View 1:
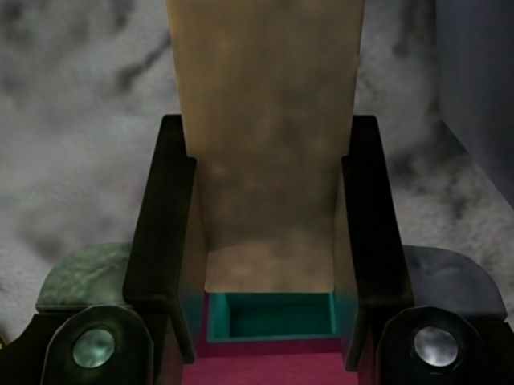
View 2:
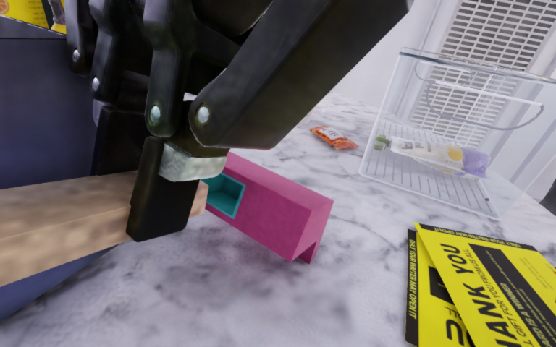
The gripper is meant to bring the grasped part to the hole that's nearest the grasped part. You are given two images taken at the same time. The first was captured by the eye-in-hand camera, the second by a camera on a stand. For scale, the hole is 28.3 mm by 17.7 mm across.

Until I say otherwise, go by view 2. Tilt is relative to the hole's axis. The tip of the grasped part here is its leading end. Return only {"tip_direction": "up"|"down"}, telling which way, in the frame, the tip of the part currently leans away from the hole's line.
{"tip_direction": "up"}

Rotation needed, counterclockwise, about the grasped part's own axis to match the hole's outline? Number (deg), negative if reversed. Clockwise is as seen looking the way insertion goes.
1

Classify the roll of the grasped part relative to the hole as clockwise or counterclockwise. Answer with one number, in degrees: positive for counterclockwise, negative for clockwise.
-1

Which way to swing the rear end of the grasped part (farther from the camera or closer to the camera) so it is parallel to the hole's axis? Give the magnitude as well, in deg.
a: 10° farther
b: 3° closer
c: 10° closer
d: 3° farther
c

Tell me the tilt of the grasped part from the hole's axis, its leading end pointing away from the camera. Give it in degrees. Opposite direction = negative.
-10

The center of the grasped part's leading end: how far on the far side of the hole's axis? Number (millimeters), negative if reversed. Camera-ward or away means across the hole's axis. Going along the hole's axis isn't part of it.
-0.6
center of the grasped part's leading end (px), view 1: x=269, y=265
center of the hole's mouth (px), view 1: x=273, y=300
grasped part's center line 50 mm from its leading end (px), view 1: x=266, y=35
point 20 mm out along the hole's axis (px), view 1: x=266, y=257
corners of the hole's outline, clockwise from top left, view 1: x=217, y=271, x=329, y=265, x=336, y=332, x=214, y=338
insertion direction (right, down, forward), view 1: [0.11, 0.61, 0.78]
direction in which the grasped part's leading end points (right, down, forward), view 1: [0.02, 0.76, 0.65]
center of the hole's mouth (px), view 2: x=217, y=189
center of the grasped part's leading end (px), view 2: x=189, y=187
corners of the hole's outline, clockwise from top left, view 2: x=204, y=165, x=242, y=185, x=232, y=216, x=195, y=193
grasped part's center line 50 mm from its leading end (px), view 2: x=55, y=220
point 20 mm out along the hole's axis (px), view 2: x=190, y=192
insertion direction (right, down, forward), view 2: [0.44, -0.01, 0.90]
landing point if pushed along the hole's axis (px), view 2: x=218, y=185
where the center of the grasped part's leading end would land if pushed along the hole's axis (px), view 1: x=276, y=309
